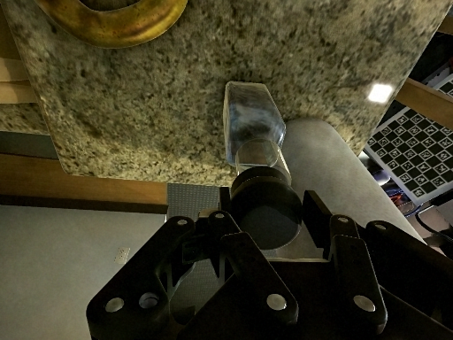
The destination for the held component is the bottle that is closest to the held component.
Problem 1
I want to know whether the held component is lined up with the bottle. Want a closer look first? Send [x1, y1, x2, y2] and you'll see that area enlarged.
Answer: [210, 130, 330, 250]
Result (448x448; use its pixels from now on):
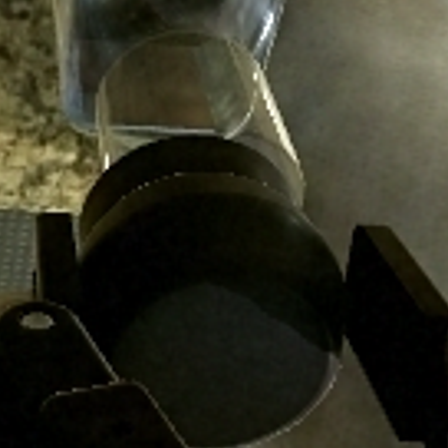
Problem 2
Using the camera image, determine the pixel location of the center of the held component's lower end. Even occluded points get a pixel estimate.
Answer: [186, 230]
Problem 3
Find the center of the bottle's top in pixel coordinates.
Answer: [207, 210]
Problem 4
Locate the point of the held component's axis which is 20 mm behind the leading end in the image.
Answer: [199, 288]
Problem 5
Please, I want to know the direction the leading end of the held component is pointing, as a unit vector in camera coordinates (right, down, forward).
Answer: [-0.01, -0.49, 0.87]
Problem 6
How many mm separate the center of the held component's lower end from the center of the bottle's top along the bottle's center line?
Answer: 5 mm
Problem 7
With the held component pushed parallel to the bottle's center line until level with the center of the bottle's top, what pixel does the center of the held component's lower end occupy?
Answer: [182, 213]
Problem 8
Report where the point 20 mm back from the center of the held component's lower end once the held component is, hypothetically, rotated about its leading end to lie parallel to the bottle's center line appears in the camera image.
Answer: [202, 301]
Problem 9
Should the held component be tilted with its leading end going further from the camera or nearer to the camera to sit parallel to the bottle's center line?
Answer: nearer
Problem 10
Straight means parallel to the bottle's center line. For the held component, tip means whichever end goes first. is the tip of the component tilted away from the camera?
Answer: yes
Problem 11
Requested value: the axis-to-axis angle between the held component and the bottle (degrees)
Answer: 10 degrees
